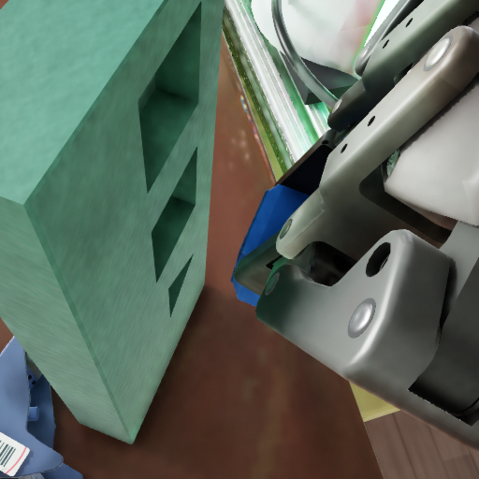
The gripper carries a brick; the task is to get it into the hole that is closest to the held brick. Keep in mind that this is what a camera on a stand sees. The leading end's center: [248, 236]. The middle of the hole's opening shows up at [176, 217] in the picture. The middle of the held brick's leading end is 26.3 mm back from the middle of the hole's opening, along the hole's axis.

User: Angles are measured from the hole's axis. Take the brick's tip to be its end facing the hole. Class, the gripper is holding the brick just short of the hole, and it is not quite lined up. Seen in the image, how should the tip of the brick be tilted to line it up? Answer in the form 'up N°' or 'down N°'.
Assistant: down 2°
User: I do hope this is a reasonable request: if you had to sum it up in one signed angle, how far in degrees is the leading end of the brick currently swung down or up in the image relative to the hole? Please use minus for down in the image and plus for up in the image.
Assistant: +2°
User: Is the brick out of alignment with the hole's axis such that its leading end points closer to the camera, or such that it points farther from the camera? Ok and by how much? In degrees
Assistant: closer, 2°
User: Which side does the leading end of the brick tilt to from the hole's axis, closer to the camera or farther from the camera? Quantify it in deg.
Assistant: closer, 2°
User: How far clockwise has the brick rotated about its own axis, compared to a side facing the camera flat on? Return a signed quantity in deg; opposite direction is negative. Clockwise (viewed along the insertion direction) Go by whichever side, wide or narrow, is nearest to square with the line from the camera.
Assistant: 31
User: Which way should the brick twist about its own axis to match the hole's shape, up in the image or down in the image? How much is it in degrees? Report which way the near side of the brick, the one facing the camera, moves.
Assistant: down, 1°
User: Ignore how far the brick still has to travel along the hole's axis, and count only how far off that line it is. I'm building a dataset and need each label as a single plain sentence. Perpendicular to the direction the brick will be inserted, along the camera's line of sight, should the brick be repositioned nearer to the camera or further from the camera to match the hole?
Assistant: It should be repositioned further from the camera.
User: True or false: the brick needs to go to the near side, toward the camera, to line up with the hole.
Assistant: False
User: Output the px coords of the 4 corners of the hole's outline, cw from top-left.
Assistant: [197, 145], [195, 204], [156, 283], [151, 232]
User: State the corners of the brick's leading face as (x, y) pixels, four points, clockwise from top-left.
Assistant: [269, 182], [255, 225], [228, 286], [239, 249]
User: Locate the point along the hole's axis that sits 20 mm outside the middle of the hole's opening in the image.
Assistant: [229, 236]
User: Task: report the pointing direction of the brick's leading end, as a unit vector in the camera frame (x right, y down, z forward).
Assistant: [-0.92, -0.38, 0.06]
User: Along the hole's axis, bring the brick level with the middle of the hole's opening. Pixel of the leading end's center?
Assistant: [176, 210]
